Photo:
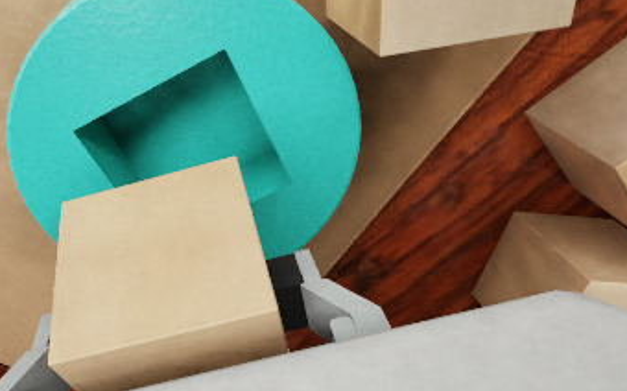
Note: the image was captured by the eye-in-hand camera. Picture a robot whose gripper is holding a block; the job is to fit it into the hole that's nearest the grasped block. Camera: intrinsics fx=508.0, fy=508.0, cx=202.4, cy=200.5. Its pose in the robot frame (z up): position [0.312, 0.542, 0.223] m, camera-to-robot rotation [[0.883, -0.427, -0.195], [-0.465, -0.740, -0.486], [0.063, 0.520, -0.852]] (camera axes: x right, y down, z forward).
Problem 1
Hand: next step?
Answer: Tilt the block's tail end 4 degrees left and 15 degrees toward the camera, pivoting on its leading end. Turn it 13 degrees counterclockwise, as seen from its tail end. Move the block 0.72 cm right and 2.06 cm toward the camera. Then push it straight in.
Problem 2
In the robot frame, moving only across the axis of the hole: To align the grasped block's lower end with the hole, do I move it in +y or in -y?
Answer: +y
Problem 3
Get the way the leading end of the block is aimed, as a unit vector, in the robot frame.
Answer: [0.05, 0.26, -0.96]
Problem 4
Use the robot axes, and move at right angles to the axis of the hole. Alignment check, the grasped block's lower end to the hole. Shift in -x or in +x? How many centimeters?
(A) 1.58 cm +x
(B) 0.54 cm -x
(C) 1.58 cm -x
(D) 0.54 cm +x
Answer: A
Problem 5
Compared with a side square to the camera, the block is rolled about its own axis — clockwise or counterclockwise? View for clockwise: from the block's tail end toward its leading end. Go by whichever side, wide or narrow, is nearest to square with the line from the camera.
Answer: Counterclockwise
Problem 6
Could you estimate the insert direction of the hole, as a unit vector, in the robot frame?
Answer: [0.00, 0.00, -1.00]
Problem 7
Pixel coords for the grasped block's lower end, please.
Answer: (171, 232)
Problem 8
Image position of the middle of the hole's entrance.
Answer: (187, 158)
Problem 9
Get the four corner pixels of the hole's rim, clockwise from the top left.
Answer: (72, 131), (224, 48), (292, 183), (157, 247)
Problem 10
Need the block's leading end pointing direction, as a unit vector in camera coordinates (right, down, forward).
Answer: [-0.13, -0.71, 0.69]
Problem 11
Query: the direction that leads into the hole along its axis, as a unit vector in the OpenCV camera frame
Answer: [-0.06, -0.52, 0.85]
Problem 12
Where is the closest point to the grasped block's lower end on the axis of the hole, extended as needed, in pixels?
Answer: (189, 182)
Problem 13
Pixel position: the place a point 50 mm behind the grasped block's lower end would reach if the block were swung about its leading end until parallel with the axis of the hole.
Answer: (173, 332)
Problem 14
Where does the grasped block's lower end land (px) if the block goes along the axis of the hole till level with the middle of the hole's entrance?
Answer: (171, 205)
